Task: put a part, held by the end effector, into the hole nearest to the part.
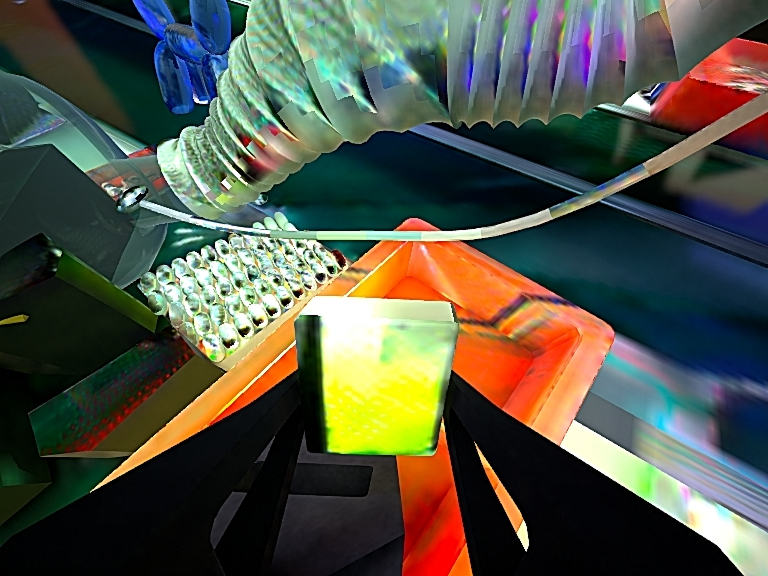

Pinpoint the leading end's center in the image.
x=374, y=437
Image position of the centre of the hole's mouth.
x=307, y=477
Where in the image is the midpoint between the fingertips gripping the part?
x=376, y=378
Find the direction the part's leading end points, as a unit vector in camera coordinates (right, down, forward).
[-0.06, 0.91, 0.40]
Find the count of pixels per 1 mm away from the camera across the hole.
1.8
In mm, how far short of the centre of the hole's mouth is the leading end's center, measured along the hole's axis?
20 mm
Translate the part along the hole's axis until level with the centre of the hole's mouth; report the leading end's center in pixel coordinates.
x=371, y=482
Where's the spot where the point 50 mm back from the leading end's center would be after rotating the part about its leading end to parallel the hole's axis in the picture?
x=382, y=323
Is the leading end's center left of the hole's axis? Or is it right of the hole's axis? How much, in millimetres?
Right, 28 mm
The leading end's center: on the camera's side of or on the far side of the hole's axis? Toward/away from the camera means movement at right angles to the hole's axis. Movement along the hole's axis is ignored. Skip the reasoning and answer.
Camera's side
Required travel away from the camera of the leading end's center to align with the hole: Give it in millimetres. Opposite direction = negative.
+3
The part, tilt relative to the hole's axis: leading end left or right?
Right
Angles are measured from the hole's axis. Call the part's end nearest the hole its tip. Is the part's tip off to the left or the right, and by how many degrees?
The right, 3°
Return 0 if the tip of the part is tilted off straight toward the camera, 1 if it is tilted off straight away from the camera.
1
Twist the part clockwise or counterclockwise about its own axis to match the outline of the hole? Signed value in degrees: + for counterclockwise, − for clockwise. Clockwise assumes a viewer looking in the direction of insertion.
-1
